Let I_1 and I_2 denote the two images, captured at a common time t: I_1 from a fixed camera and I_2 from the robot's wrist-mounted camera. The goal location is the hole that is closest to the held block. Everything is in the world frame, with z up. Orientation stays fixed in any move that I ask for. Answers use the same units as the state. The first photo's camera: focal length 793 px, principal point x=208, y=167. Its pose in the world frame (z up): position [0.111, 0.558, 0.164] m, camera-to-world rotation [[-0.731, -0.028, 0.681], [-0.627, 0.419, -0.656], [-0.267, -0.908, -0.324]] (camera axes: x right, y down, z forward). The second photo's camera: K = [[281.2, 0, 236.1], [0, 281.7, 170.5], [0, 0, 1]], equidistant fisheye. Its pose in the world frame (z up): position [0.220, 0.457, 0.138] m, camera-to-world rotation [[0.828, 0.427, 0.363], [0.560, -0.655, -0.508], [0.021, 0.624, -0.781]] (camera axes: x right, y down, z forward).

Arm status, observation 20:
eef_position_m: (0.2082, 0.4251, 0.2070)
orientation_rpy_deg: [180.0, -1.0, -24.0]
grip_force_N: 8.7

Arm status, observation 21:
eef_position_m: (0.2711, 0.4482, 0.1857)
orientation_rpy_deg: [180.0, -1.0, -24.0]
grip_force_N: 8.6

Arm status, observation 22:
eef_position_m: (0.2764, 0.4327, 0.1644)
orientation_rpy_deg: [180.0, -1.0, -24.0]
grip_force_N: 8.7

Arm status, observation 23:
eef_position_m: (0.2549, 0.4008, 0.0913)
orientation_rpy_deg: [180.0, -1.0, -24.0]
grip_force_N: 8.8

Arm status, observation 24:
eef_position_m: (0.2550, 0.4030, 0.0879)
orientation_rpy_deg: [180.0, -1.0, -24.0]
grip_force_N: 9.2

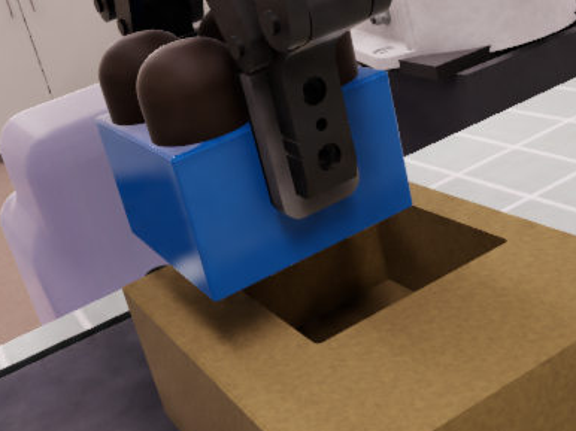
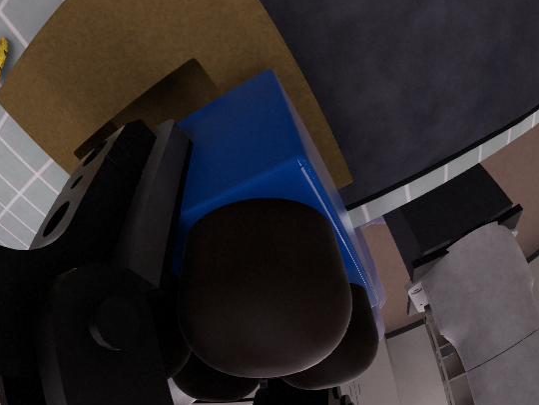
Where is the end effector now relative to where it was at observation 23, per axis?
(0.0001, 0.0022, -0.0034)
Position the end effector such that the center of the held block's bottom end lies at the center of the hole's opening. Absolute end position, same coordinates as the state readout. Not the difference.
(0.2396, 0.3882, 0.0698)
